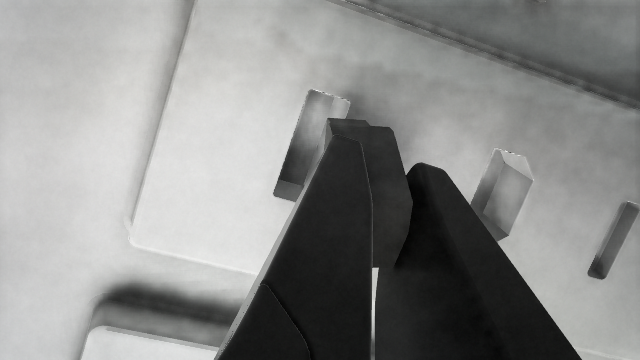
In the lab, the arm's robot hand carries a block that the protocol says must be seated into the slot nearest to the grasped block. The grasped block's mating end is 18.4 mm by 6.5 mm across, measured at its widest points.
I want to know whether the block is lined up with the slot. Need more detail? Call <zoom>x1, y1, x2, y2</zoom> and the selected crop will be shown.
<zoom>190, 50, 430, 290</zoom>
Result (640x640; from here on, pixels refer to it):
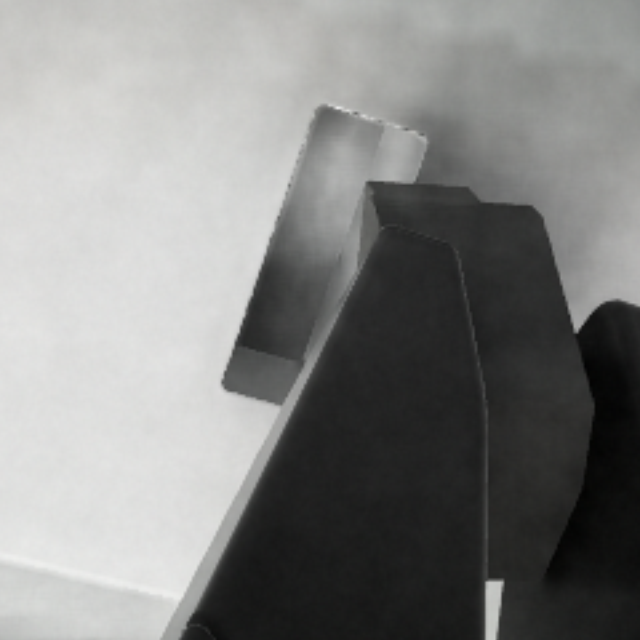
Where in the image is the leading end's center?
(402, 326)
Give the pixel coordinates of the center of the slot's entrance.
(323, 264)
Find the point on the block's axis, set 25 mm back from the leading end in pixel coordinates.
(490, 484)
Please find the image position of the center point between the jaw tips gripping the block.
(466, 333)
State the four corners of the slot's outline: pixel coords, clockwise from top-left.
(318, 101), (431, 137), (328, 418), (219, 388)
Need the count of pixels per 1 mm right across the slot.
15.5
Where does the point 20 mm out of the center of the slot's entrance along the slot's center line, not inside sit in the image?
(390, 368)
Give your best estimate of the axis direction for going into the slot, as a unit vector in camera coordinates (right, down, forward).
[-0.19, -0.32, 0.93]
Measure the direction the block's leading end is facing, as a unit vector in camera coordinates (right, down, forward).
[-0.14, -0.33, 0.93]
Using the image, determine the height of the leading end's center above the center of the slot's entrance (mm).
3.0 mm
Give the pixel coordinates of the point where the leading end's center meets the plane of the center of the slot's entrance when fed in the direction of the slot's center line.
(392, 311)
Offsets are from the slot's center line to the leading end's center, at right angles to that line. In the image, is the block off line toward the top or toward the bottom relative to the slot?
Toward the bottom
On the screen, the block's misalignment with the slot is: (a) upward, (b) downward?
(b) downward
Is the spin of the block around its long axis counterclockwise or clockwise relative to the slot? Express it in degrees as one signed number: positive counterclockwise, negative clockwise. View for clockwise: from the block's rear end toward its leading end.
14.1
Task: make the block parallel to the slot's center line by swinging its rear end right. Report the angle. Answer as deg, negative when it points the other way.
2.5
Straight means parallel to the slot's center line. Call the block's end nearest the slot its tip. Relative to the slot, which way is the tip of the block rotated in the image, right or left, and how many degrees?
Right, 2.5 degrees
